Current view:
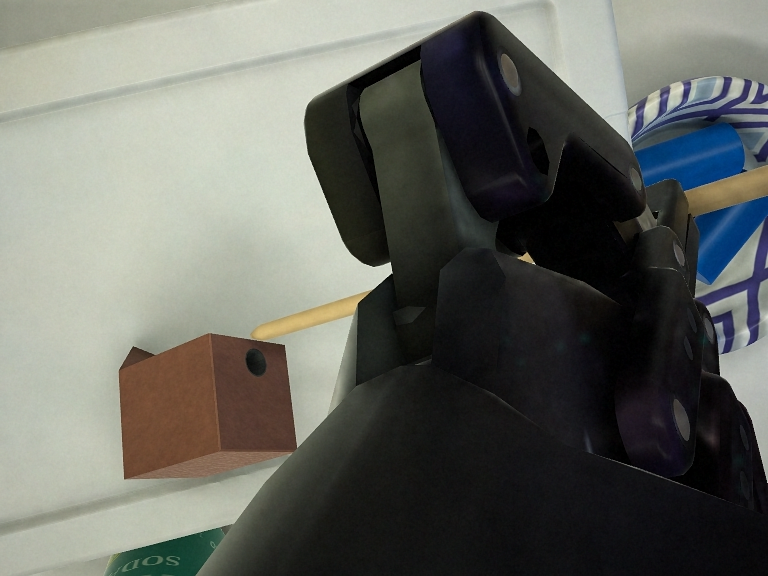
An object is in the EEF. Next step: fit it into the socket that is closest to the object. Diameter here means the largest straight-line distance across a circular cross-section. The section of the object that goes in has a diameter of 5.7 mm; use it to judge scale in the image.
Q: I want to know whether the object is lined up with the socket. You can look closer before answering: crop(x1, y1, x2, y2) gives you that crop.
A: crop(190, 280, 330, 420)
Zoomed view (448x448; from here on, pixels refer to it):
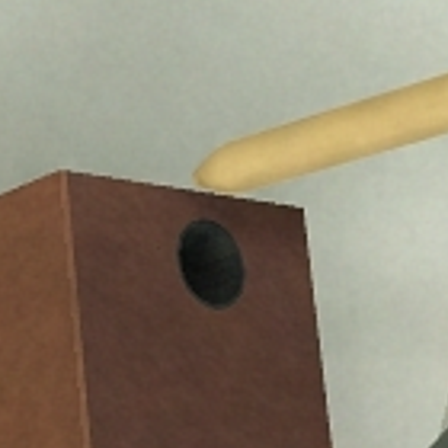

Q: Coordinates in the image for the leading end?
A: [199, 178]

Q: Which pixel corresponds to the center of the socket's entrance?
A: [211, 264]

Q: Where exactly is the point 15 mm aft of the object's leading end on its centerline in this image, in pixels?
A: [298, 148]

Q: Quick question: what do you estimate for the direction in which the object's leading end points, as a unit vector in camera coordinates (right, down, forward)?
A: [-0.77, 0.24, 0.60]

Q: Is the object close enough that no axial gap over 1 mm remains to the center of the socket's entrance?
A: no

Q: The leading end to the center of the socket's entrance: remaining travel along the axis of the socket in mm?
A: 5.8 mm

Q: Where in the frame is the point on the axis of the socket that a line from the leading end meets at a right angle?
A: [250, 249]

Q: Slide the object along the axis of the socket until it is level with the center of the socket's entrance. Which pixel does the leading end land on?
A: [161, 193]

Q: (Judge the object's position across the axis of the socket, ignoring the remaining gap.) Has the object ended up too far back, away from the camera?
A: No

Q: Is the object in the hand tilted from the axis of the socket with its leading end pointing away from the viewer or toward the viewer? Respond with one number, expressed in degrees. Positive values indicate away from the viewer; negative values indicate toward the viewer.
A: 4

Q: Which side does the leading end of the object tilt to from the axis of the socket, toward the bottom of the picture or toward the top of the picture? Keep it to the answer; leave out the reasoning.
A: up

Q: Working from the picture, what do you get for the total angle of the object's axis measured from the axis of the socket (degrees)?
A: 6

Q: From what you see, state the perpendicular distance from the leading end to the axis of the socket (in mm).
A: 9.5
